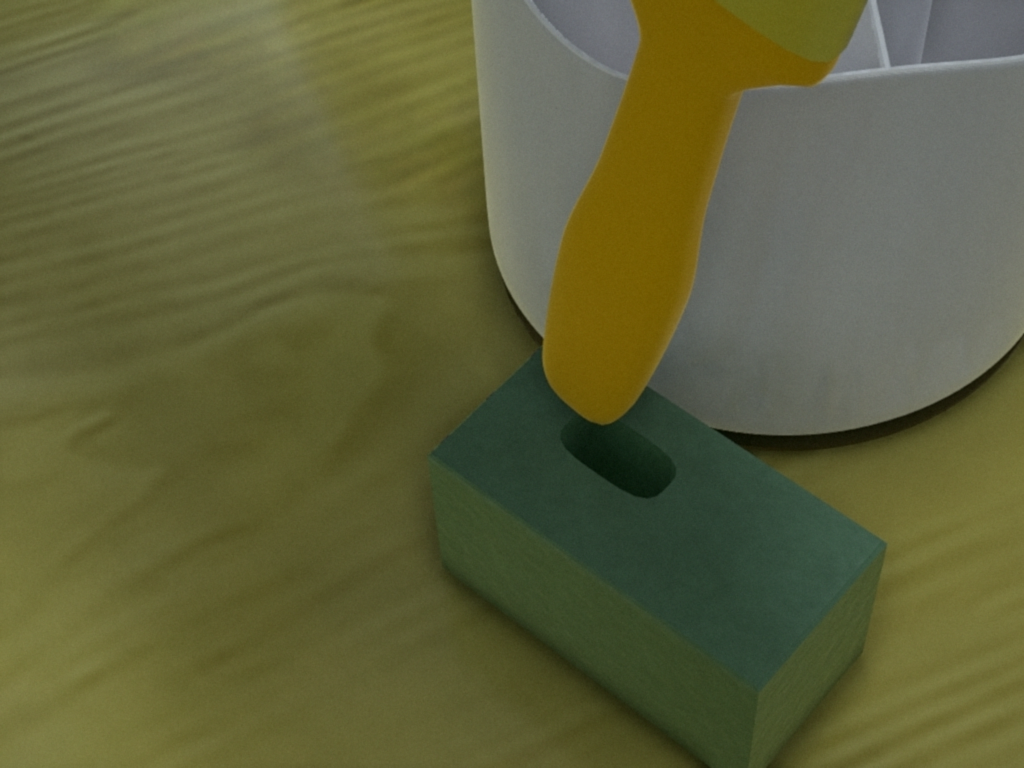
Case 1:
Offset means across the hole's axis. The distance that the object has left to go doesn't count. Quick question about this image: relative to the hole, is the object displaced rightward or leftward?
It's displaced leftward.

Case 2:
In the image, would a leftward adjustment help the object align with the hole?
No

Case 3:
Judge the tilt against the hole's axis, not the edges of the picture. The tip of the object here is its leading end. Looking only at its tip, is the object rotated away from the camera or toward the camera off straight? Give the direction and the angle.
Away from the camera, 7°

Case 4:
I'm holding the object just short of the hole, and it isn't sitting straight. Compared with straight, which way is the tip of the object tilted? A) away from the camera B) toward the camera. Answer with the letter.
A

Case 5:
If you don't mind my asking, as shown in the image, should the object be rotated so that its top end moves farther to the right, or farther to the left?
Its top end should move 9° farther to the left.

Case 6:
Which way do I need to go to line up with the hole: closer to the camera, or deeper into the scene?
Closer to the camera.

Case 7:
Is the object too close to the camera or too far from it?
Too far

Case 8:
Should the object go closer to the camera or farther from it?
Closer
